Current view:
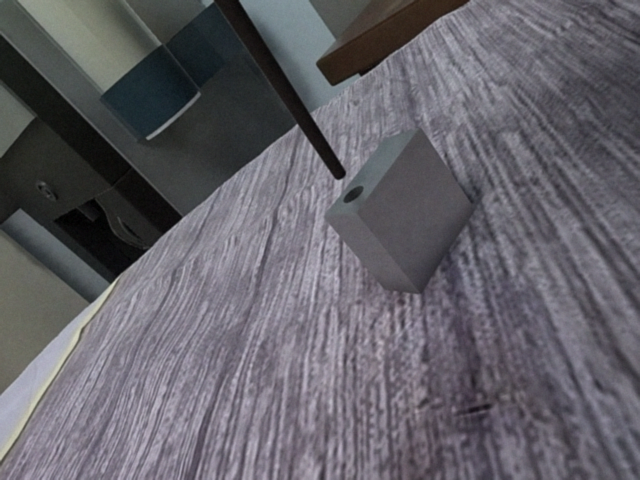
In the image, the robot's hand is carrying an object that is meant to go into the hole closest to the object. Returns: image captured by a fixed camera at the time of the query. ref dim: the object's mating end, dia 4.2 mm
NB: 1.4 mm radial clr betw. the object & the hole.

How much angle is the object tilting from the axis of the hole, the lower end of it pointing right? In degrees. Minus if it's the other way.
-4.6
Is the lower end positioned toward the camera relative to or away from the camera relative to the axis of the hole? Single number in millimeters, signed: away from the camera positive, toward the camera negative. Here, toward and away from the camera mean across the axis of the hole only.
3
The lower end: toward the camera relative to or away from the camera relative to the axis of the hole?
away
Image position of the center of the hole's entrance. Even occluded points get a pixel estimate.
(353, 194)
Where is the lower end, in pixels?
(341, 177)
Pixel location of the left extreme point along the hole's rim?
(343, 202)
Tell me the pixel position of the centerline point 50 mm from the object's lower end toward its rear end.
(236, 15)
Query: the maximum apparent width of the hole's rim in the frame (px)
25 px
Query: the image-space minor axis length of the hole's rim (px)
9 px
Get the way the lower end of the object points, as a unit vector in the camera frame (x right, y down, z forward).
[0.54, 0.75, 0.39]
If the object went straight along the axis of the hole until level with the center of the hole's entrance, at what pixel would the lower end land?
(351, 190)
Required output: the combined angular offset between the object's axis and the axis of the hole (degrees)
4.8°
